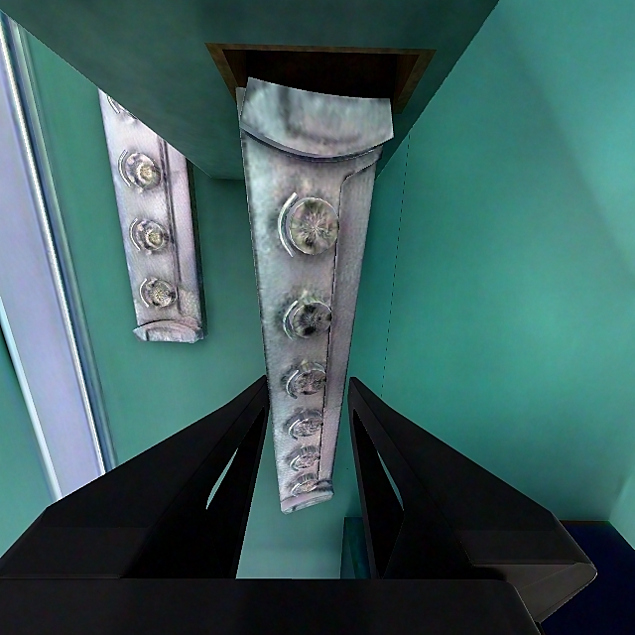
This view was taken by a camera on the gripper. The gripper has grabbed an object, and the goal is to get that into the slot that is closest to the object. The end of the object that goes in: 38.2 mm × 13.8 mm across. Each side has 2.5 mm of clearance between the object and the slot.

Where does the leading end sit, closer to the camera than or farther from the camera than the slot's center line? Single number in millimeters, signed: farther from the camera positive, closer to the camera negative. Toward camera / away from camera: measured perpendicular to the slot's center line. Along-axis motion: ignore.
-4
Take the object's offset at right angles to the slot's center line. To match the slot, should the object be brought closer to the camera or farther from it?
Farther
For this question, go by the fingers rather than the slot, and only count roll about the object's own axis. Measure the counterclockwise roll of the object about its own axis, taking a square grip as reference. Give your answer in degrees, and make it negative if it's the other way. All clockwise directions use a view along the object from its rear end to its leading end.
-15.6
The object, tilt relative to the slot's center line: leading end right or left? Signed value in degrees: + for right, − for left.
0.3
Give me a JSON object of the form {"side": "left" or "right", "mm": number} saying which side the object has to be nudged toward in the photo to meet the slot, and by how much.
{"side": "right", "mm": 1}
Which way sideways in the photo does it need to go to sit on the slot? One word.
right
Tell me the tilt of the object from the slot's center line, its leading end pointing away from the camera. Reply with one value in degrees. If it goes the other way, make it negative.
-17.0
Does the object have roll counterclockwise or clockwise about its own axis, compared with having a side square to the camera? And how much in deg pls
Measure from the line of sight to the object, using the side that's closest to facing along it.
15.3° clockwise
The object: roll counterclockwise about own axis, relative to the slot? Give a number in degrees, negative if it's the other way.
-16.7
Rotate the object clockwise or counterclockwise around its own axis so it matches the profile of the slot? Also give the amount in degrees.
16.7° counterclockwise
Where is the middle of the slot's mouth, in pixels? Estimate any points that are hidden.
(320, 84)
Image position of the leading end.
(316, 97)
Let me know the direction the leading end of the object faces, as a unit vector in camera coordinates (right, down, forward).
[0.03, -0.86, -0.51]
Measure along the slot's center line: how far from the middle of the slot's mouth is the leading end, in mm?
5 mm
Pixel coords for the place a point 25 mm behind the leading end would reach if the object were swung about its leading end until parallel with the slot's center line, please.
(314, 207)
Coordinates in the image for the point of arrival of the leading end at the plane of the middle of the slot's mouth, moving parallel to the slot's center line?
(317, 72)
